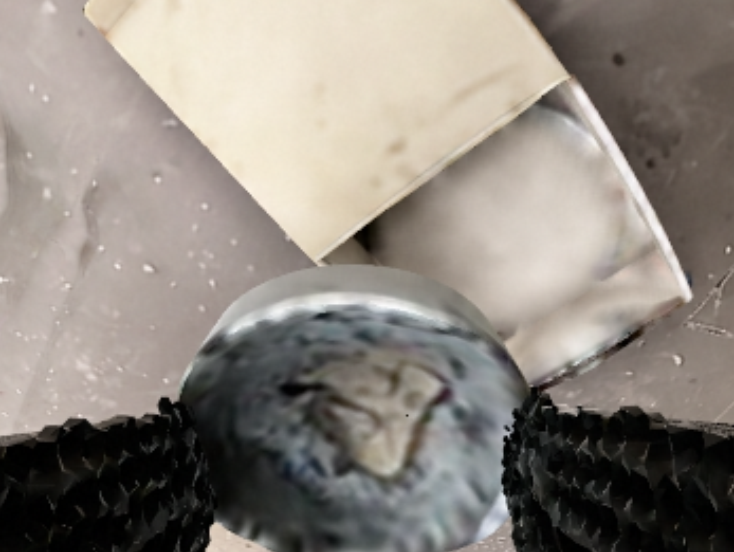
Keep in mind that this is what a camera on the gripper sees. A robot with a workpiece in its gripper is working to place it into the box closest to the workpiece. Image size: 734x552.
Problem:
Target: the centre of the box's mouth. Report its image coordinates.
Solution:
(521, 274)
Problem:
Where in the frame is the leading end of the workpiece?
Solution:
(361, 398)
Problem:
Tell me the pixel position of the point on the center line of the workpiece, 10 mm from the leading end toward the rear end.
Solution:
(361, 443)
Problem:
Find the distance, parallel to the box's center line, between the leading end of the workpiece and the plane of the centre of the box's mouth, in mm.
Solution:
24.3 mm
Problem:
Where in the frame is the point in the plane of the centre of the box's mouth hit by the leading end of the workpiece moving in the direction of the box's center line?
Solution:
(360, 303)
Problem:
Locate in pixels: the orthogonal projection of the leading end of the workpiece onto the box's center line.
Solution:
(554, 365)
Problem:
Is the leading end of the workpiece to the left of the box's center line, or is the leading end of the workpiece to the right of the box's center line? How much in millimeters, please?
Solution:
29.6 mm left
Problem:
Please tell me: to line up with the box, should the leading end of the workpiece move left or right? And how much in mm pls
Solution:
29.6 mm right
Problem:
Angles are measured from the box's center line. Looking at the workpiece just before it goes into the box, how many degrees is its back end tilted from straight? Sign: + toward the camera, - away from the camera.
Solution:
+6°
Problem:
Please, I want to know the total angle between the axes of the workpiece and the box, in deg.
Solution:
6
